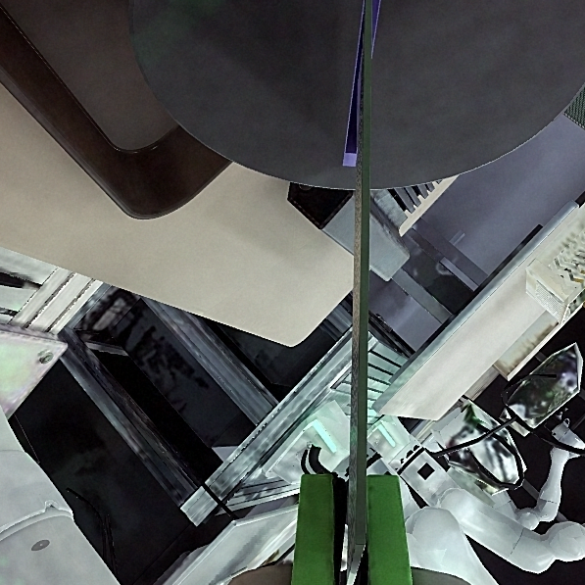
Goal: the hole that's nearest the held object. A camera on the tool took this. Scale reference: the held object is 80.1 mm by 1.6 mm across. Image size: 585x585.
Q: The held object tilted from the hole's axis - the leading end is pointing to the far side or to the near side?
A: far side
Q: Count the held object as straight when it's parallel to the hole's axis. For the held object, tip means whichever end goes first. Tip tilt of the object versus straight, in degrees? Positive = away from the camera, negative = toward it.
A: +2°
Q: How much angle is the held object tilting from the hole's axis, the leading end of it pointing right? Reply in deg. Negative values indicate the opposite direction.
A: 0
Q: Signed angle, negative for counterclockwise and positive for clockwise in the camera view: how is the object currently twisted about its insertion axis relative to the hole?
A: -4°
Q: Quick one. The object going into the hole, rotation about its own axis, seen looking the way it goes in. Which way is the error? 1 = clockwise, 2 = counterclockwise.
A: 2
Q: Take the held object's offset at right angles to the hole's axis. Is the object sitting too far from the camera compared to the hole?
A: Yes
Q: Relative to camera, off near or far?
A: Far
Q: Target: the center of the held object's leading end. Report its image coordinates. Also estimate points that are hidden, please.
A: (362, 105)
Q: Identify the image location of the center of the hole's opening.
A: (363, 63)
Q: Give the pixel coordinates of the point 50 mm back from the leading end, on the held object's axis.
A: (359, 265)
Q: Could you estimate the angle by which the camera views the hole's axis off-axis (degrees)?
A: 47 degrees
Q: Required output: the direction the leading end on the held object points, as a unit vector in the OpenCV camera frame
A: [0.05, -0.91, 0.42]
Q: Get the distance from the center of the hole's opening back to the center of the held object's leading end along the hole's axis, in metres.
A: 0.0117 m
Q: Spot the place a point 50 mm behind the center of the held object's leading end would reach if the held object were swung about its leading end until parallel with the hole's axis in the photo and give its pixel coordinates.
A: (360, 268)
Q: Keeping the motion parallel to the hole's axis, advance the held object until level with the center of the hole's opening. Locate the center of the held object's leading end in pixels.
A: (362, 71)
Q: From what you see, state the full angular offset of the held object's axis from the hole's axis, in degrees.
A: 2 degrees
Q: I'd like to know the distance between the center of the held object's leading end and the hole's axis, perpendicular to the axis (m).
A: 0.0031 m
